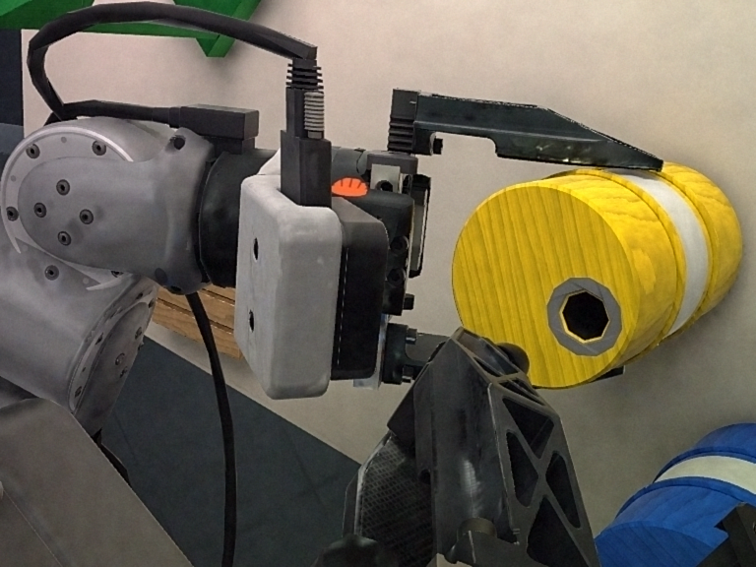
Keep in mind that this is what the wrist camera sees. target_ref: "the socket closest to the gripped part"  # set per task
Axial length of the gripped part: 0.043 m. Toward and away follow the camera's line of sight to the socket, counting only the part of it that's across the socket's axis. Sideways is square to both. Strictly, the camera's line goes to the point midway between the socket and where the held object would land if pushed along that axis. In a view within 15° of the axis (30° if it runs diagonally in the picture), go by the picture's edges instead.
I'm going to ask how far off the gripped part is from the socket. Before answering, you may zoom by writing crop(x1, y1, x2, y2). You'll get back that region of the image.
crop(410, 240, 610, 440)
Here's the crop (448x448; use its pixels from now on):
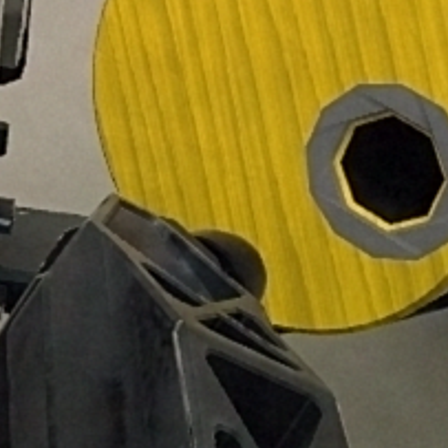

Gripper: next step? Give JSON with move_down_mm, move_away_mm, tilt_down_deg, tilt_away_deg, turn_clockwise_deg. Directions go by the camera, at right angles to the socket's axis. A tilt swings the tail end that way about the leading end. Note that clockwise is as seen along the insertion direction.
{"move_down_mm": -2.7, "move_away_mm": -6.7, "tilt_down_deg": 0, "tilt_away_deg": 4, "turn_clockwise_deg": 0}
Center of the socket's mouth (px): (387, 172)
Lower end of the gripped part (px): (229, 273)
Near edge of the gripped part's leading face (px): (265, 256)
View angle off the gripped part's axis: 31 degrees
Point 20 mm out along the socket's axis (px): (307, 209)
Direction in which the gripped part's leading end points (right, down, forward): [0.60, -0.15, 0.78]
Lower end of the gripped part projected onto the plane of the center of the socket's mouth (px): (354, 212)
